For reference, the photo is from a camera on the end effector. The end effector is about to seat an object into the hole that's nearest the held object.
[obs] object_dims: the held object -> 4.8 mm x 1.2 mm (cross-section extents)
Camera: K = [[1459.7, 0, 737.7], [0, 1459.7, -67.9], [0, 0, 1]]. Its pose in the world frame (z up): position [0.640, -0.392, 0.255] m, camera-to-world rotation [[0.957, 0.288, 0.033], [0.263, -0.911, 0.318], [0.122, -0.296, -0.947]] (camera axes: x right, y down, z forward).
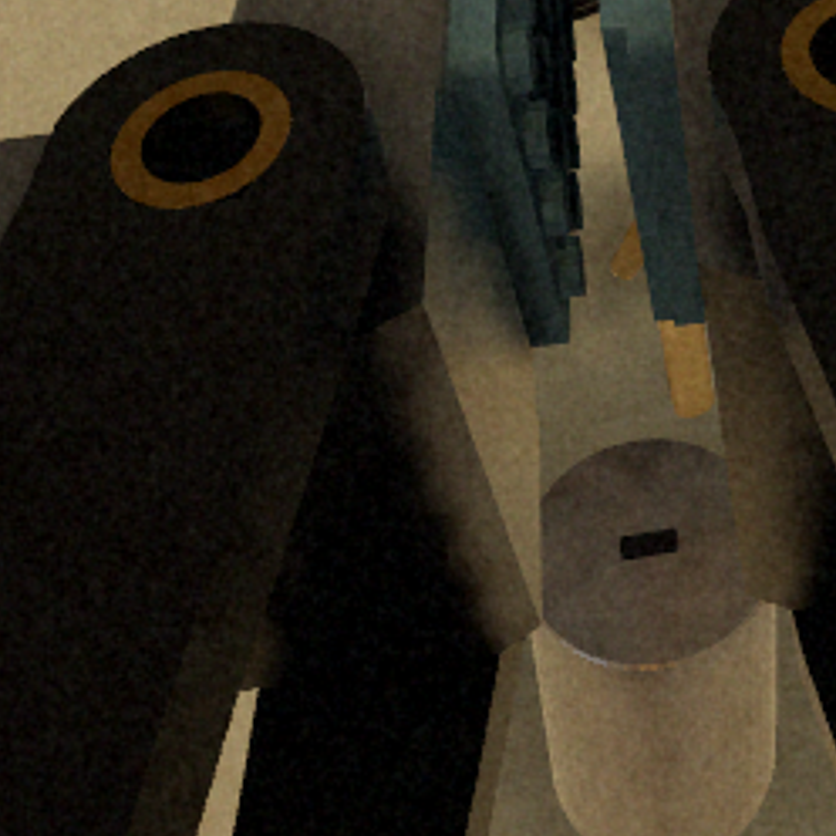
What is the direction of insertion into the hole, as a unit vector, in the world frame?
[0.27, -0.58, -0.77]
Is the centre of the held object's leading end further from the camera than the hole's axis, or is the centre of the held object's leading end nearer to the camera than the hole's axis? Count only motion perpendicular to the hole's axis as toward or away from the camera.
Further
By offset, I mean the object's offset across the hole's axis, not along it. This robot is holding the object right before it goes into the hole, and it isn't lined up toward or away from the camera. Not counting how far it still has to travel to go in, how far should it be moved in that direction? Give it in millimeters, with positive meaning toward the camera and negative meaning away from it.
+8 mm
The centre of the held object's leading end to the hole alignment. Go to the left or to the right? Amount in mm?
Left, 6 mm
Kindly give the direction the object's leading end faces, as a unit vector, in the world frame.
[0.33, -0.55, -0.77]
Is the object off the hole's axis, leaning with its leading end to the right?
Yes
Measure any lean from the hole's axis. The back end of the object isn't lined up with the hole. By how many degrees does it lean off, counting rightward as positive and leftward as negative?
-4.2°
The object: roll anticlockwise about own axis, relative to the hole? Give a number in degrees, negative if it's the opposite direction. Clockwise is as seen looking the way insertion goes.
5.7
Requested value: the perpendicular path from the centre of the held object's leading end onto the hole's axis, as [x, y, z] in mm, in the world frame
[-4.0, -7.8, 4.5]
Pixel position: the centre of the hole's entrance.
(649, 544)
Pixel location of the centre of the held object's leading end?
(694, 412)
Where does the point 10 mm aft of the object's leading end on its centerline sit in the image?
(685, 355)
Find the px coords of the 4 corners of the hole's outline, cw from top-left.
(618, 537), (676, 527), (680, 551), (621, 561)
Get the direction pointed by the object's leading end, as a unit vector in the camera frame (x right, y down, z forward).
[0.08, 0.82, 0.56]
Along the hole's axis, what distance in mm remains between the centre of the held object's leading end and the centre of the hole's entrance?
12 mm
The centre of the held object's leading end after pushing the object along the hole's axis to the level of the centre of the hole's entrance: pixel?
(697, 481)
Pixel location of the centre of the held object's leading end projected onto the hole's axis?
(644, 475)
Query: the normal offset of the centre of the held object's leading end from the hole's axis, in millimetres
10 mm
